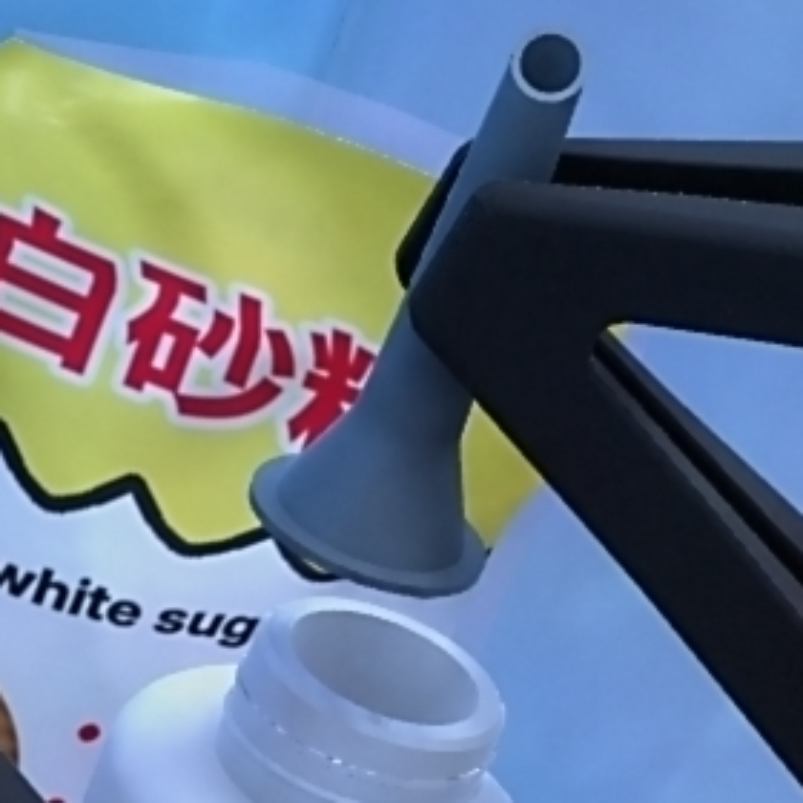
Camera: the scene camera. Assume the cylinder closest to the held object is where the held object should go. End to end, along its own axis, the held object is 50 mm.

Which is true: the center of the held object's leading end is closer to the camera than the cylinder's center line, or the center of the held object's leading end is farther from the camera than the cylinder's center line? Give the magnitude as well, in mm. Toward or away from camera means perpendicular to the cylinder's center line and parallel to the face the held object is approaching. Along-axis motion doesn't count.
closer, 6.7 mm
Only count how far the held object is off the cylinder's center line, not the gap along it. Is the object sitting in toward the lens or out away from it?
in
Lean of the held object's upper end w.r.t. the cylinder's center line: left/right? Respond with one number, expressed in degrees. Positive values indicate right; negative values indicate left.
-1
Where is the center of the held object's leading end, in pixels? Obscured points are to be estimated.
x=365, y=529
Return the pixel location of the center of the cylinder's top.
x=385, y=666
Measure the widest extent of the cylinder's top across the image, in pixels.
265 px
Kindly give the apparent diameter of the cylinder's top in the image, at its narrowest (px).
120 px
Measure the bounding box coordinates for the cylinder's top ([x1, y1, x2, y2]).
[262, 591, 509, 744]
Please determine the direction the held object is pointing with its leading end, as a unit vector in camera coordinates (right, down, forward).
[-0.31, 0.84, 0.45]
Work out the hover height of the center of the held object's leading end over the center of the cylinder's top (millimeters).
15.5 mm
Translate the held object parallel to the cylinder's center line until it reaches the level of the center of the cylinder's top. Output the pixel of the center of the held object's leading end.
x=306, y=668
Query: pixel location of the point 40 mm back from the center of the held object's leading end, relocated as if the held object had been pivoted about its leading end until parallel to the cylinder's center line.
x=529, y=142
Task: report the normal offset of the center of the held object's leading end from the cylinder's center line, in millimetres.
9.4 mm
